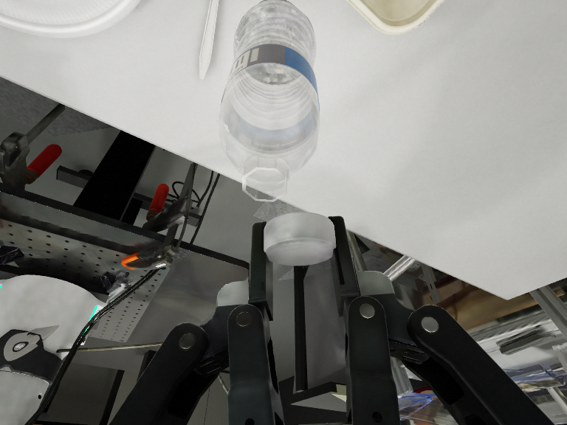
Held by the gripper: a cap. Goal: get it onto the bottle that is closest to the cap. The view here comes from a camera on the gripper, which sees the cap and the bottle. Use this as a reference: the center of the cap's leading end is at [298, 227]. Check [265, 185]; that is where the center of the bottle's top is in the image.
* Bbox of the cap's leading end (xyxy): [263, 210, 333, 242]
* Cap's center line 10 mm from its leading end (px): [300, 249]
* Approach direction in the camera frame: [0.01, -0.75, 0.67]
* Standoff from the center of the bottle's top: 29.0 mm
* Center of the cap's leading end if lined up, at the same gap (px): [262, 231]
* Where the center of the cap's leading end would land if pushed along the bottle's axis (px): [297, 181]
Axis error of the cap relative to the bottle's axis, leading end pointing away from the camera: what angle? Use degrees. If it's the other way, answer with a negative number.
-12
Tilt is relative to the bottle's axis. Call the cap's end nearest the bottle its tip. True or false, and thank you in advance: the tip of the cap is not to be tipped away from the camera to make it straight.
False
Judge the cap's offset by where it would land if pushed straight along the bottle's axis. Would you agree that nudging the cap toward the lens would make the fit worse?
Yes
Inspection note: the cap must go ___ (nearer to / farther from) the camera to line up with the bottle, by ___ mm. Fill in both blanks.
Farther from, 3.0 mm
